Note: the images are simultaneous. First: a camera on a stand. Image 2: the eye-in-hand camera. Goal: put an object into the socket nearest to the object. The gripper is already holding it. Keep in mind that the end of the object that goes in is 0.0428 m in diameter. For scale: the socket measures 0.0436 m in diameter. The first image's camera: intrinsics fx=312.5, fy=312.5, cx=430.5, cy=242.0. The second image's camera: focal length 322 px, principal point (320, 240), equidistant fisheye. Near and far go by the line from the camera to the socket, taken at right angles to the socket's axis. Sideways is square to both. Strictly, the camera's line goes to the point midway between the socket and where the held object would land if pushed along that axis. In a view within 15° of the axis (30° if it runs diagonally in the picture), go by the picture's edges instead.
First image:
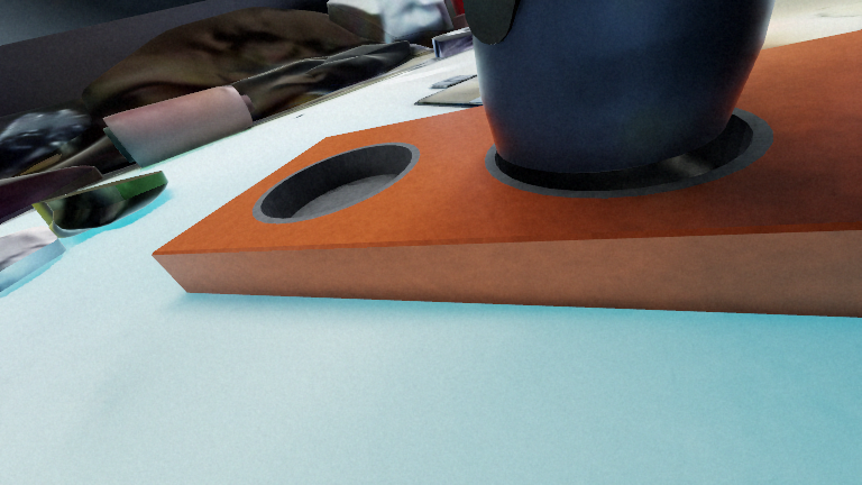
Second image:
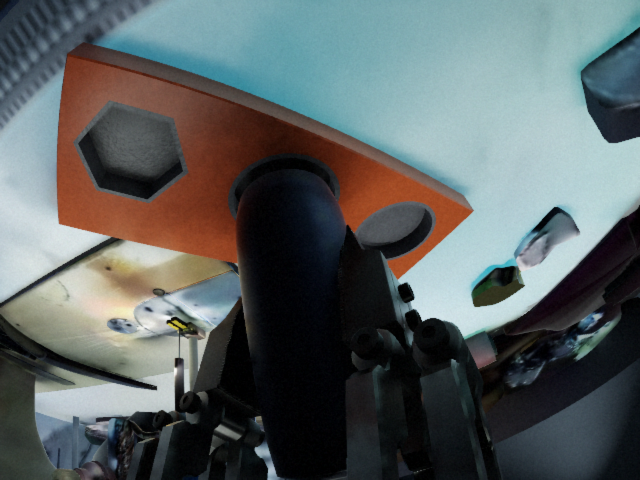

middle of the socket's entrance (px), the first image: (603, 138)
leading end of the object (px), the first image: (594, 135)
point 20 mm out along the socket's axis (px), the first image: (609, 22)
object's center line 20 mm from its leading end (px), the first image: (598, 22)
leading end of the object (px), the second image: (285, 204)
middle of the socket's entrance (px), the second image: (284, 200)
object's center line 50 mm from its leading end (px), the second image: (304, 307)
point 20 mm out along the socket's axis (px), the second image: (291, 235)
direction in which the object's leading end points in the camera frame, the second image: [-0.19, -0.76, 0.63]
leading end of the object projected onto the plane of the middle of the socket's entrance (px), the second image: (285, 204)
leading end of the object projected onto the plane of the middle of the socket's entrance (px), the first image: (594, 136)
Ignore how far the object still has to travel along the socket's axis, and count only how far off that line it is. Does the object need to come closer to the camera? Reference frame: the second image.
Yes.
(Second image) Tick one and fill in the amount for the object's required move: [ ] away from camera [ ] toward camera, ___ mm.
Toward camera, 2 mm
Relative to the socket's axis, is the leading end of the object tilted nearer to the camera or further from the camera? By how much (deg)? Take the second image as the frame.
0°
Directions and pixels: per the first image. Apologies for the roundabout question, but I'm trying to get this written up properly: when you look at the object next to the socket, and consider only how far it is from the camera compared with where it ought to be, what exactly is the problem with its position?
It's too far from the camera
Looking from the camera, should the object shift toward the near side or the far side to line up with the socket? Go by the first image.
Near side
